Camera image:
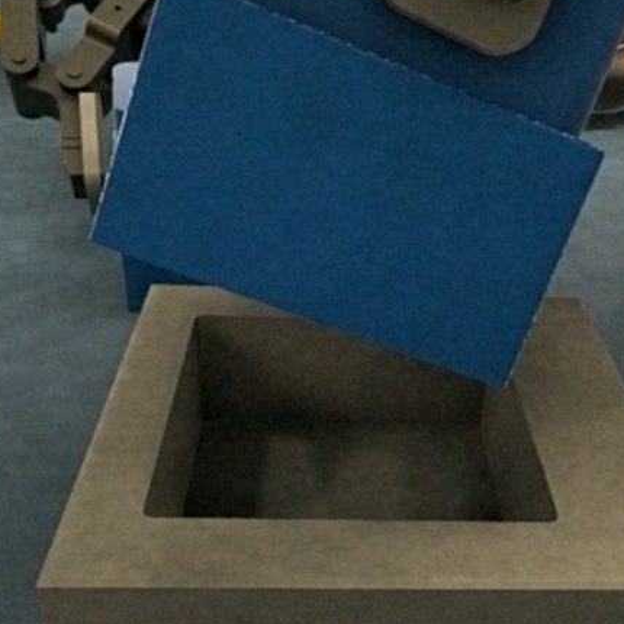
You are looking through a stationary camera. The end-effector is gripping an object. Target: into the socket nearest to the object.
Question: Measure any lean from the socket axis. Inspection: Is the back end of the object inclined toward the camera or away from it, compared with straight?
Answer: The back end is inclined 16° away from the camera.
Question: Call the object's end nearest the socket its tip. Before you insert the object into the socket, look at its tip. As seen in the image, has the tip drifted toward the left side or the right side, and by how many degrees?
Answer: The left side, 18 degrees
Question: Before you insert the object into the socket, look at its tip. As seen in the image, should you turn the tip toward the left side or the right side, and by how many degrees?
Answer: The right side, 18 degrees
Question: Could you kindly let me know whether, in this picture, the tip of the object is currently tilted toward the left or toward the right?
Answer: The tip is tilted toward the left.
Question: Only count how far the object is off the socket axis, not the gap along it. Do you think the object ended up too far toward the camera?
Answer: No
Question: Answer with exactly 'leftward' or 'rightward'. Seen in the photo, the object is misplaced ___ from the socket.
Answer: leftward
